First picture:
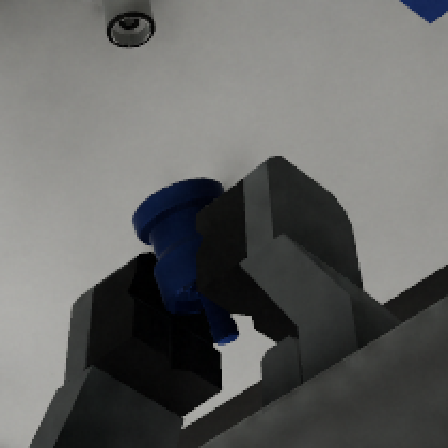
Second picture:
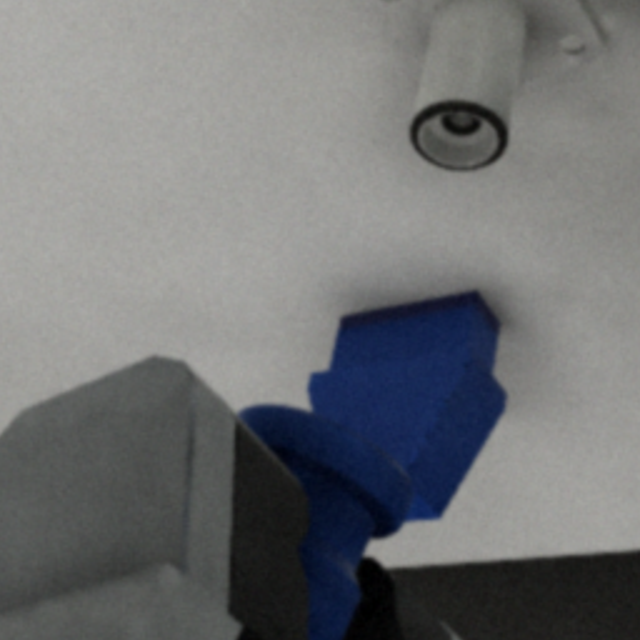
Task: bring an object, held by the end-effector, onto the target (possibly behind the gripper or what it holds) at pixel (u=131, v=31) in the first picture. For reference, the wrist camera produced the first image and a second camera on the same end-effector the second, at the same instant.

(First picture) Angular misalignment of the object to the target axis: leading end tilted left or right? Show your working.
Leading end at [177, 202]
20 mm back along its center line: [224, 323]
If it were straight, that would be at [199, 318]
The difference has a component of 24.1 px right
At about 7.08 px/mm, that's 24.1 / 7.08 = 3.4 mm
Its rear end leans asin(3.4 / 20) = 10° that way, so its leading end points left
So: left
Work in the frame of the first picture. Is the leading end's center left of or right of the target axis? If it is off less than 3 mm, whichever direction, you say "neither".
neither
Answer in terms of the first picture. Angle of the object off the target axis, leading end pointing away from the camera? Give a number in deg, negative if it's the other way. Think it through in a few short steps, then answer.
If it were straight, the object would be seen about 54° from end-on
It's seen about 66° from end-on
Its rear end leans 66 - 54 = 12° away from the camera, so its leading end points towards the camera
So: -12
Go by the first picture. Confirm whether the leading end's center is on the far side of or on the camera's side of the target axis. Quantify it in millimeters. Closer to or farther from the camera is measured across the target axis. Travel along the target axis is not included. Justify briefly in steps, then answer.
The first picture: leading end at [177, 202], target at [131, 31]
The second picture: leading end at [325, 453], target at [457, 140]
Let g be the gap along the axis, d the offset away from the first picture's camera, and s the offset to the right in the first picture
s ≈ 2.2 mm
In the first picture it looks 26.8 mm out along the axis: 0.71 g + 0.7 d - 0.01 s = 26.8
In the second picture it looks -5.4 mm across the axis (right is positive): -0.99 d - 0.1 s = -5.4
Solving: g = 32.6 mm, d = 5.2 mm
So: 5.2 mm to the far side
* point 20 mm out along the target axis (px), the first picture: [147, 121]
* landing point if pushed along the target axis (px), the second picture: [393, 144]
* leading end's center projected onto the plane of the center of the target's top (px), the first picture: [147, 50]
